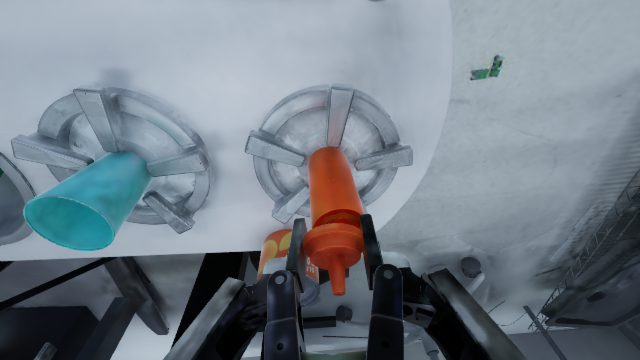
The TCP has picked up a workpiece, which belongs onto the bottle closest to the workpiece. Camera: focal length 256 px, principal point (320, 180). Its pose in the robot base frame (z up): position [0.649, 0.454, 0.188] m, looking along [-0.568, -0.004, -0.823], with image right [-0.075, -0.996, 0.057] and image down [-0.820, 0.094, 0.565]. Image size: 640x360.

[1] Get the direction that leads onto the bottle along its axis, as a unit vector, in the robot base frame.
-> [0.00, 0.00, -1.00]
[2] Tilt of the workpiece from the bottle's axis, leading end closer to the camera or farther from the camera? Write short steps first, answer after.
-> Leading end at (333, 239)
30 mm back along its center line: (337, 294)
If it were straight, that would be at (340, 287)
The difference has a component of 8.0 px farther from the camera
At about 1.19 px/mm, that's 8.0 / 1.19 = 6.7 mm
Its tail end leans asin(6.7 / 30) = 13° that way, so its leading end points closer to the camera
Answer: Closer
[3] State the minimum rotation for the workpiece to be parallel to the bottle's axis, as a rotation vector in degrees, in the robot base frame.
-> [3, 13, 0]
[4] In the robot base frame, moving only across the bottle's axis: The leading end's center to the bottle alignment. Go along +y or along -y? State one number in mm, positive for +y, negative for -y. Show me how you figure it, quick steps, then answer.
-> Move right ≈ 4.5 mm, along [0.07, -1.00, 0.00]
Move farther from the camera ≈ 5.9 mm, along [-1.00, -0.07, 0.00]
y: 4.5 × -1.0 + 5.9 × -0.07 = -4.9 mm
Answer: -4.9
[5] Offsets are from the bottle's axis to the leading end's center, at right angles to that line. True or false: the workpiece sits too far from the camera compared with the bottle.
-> False
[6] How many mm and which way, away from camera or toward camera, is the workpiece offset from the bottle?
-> 5.9 mm toward the camera.
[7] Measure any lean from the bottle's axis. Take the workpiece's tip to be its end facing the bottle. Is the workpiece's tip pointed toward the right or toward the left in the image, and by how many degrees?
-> Toward the right, 4°
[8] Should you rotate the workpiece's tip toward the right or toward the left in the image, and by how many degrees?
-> Toward the left, 4°
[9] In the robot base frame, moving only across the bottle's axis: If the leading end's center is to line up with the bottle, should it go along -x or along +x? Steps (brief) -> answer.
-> Move right ≈ 4.5 mm, along [0.07, -1.00, 0.00]
Move farther from the camera ≈ 5.9 mm, along [-1.00, -0.07, 0.00]
x: 4.5 × 0.07 + 5.9 × -1.0 = -5.6 mm
Answer: -x
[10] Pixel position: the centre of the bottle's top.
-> (340, 234)
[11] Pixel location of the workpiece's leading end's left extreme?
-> (303, 242)
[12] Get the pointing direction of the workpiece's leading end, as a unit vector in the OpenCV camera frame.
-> [-0.02, -0.74, 0.67]
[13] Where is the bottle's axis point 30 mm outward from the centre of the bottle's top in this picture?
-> (348, 277)
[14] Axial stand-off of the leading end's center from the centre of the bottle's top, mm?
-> 8.7 mm
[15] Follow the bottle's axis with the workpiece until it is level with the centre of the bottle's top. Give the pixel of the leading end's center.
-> (332, 228)
